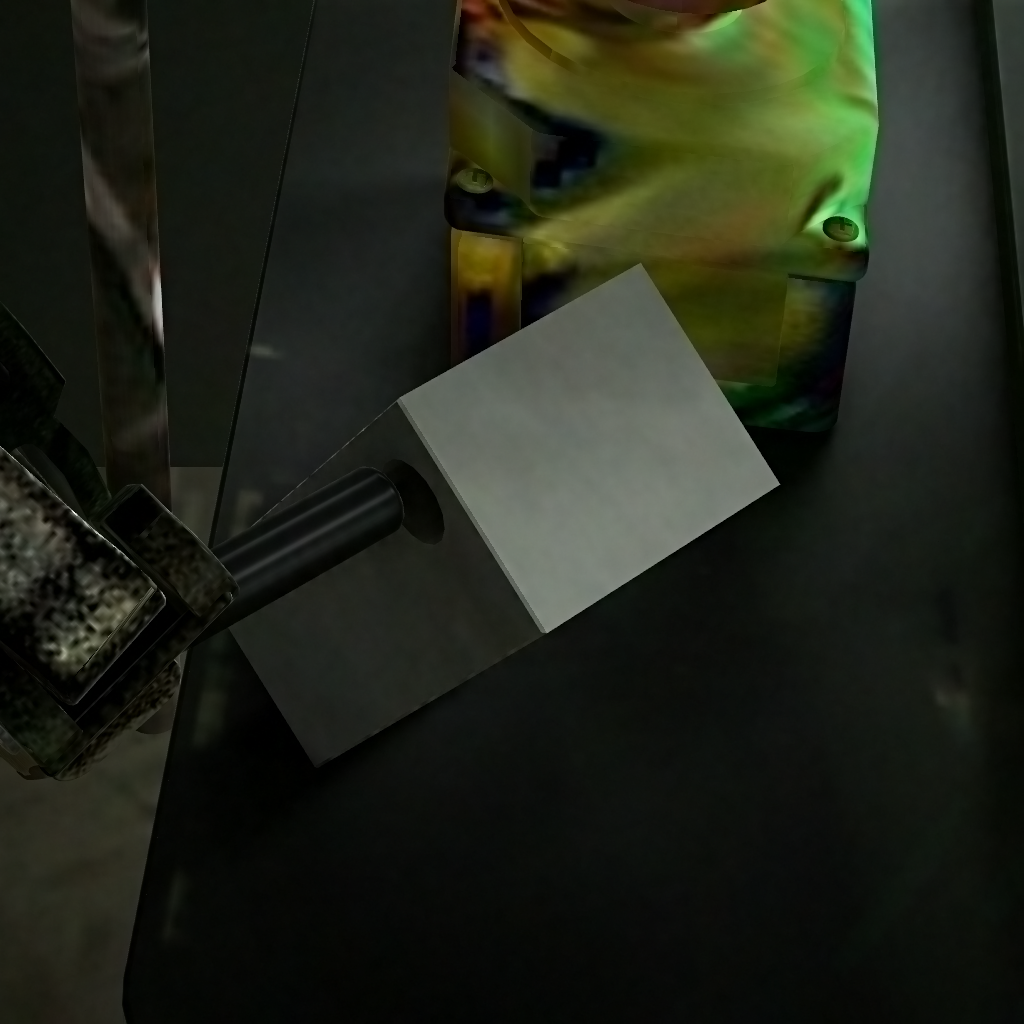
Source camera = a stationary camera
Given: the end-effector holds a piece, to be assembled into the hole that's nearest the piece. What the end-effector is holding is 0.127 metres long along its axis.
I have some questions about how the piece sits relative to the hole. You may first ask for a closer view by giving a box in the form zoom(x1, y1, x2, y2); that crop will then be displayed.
zoom(210, 410, 490, 690)
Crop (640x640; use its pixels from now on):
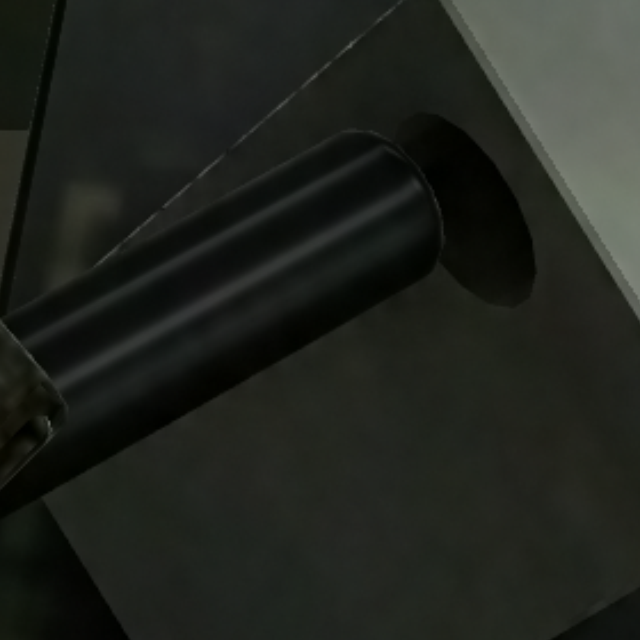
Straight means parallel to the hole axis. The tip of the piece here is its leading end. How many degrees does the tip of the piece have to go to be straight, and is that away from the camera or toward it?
2°, toward the camera
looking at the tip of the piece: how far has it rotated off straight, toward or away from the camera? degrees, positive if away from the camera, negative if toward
+2°
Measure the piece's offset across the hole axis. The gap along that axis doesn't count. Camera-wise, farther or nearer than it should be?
Nearer
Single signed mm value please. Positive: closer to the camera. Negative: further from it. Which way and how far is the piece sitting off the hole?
1
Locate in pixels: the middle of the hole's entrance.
[463, 210]
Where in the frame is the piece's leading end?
[401, 195]
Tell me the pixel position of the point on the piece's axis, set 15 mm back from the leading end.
[219, 297]
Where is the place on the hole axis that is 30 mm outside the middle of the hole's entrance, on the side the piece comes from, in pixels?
[94, 426]
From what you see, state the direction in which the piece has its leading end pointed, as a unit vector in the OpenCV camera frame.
[0.74, -0.43, 0.52]
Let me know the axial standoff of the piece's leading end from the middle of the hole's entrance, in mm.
4
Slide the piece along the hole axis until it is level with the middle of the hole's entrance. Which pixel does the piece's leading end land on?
[447, 168]
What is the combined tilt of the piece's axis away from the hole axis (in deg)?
2
